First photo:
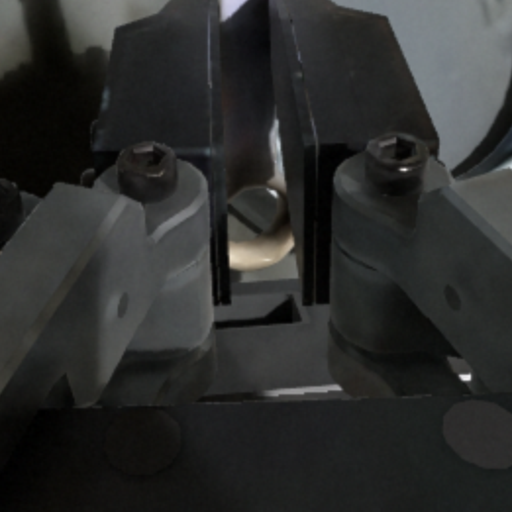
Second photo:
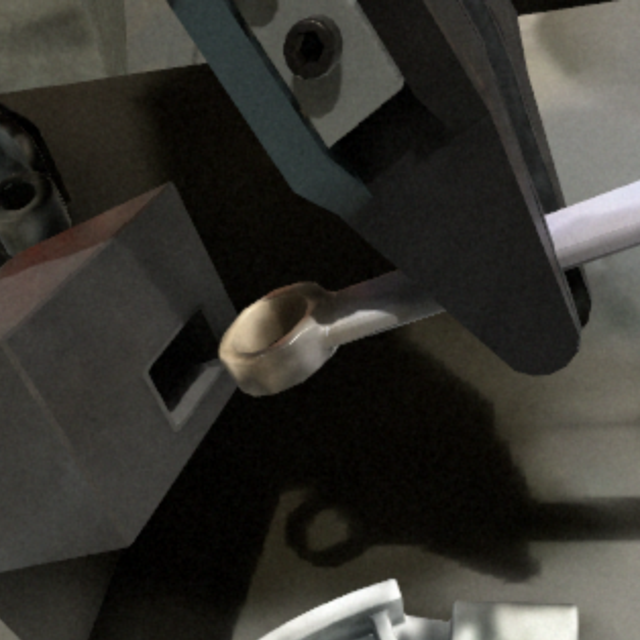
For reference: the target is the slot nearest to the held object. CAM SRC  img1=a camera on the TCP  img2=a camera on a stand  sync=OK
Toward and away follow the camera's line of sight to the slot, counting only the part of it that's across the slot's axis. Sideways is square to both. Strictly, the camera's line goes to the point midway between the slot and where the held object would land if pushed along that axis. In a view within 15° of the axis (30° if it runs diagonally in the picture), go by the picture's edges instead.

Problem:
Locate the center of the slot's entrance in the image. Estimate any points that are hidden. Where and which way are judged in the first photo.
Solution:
(235, 311)

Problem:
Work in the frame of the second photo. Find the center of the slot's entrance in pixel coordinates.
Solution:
(189, 365)

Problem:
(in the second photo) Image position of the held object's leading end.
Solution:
(230, 355)

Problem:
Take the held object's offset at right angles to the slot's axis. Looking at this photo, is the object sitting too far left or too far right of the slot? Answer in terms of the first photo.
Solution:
It's sitting too far right.

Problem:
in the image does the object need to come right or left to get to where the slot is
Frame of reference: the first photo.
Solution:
left

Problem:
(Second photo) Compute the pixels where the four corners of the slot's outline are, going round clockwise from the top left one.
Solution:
(199, 306), (226, 359), (178, 428), (146, 371)

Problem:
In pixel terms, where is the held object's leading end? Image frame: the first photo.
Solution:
(249, 262)

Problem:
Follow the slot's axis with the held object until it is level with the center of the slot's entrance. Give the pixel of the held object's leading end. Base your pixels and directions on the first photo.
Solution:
(251, 311)

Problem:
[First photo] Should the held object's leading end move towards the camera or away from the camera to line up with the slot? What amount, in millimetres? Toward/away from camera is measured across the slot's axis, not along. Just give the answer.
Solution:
0.0 mm

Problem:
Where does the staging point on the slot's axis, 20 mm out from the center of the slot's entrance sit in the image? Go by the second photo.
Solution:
(307, 326)

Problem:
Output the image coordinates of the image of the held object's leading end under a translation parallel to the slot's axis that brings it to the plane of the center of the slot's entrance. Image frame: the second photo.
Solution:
(181, 371)

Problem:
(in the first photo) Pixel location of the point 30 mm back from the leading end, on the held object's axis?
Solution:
(245, 82)

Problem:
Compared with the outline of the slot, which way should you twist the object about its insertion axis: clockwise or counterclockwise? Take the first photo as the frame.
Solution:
Twist it clockwise.

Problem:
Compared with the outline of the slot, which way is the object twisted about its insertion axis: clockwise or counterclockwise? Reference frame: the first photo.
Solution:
It's twisted counterclockwise.

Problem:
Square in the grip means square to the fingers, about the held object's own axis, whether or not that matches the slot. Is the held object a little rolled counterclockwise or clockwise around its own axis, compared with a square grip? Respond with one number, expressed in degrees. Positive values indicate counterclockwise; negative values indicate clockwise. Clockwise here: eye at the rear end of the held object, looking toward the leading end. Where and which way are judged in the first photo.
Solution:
+16.7

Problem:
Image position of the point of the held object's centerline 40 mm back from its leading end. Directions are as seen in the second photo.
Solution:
(512, 256)

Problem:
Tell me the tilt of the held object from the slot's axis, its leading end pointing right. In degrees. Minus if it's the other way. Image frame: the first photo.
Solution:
-0.3

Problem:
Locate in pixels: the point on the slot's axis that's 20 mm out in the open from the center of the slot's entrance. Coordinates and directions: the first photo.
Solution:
(231, 196)
